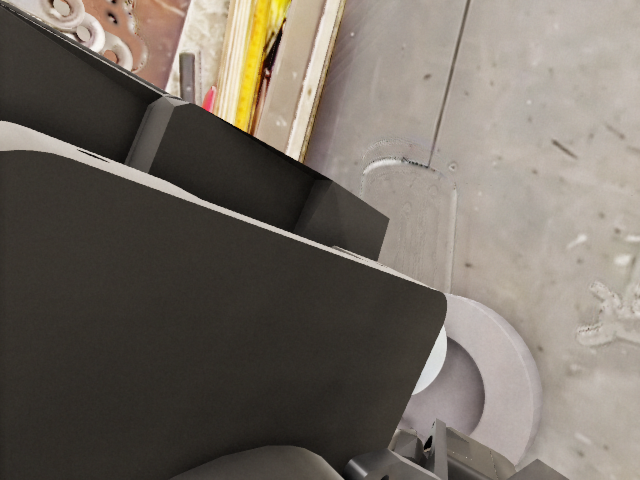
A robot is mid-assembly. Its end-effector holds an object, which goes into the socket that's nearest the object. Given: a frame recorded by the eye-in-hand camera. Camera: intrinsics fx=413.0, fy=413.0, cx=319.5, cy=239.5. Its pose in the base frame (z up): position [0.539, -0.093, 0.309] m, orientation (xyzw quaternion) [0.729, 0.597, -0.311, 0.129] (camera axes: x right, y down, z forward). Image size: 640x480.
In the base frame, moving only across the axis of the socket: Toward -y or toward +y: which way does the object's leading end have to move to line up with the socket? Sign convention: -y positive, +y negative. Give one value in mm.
-14.9
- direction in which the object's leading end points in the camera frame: [0.58, 0.23, 0.78]
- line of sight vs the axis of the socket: 24°
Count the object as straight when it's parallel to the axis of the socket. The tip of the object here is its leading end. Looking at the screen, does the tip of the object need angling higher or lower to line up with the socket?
Higher
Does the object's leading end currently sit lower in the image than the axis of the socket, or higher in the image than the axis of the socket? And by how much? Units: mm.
32.2 mm higher
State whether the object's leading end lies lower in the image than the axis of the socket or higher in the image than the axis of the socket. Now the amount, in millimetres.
32.2 mm higher
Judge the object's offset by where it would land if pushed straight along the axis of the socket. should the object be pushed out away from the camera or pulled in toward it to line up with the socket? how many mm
pulled in toward the camera, 14.4 mm
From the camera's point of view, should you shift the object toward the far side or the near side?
The near side
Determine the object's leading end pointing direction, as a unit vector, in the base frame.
[0.04, -0.04, -1.00]
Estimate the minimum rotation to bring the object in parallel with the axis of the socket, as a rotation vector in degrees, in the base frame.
[2, 2, 0]
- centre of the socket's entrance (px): [427, 387]
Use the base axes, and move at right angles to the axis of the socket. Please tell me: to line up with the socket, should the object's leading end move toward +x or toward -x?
+x
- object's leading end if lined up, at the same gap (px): [422, 388]
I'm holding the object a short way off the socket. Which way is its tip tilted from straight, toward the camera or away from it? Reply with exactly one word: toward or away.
away
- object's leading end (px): [394, 341]
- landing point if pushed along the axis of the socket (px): [400, 341]
